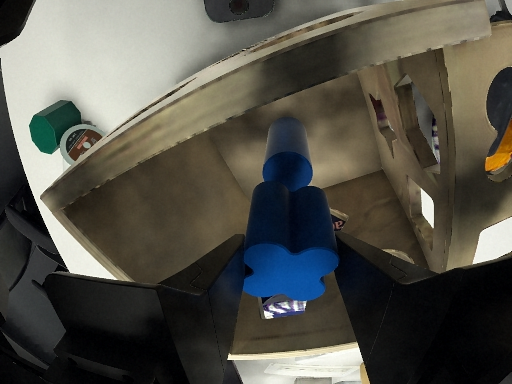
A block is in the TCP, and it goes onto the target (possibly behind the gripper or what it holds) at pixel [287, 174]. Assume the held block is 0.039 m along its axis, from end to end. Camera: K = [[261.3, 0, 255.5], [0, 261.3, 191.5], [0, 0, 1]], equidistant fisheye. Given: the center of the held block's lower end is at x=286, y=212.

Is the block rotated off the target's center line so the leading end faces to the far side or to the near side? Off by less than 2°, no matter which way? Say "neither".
neither
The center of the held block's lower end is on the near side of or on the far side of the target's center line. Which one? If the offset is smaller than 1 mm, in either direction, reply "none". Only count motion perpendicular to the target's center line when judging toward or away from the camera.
Far side
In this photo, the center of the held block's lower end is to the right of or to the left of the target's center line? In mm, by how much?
Left, 0.3 mm
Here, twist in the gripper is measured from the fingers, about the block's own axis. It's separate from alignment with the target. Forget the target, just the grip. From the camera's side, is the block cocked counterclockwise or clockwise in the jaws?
clockwise
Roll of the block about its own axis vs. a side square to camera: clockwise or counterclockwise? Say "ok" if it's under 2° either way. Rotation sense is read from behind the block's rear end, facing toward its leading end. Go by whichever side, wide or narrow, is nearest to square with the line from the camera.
Clockwise
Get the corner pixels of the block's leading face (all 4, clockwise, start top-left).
x=254, y=177, x=331, y=187, x=313, y=241, x=248, y=233
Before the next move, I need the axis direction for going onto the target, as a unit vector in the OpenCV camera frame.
[0.10, -0.59, 0.80]
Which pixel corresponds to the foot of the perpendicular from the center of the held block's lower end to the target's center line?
x=287, y=203
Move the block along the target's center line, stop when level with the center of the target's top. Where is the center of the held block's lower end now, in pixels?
x=287, y=183
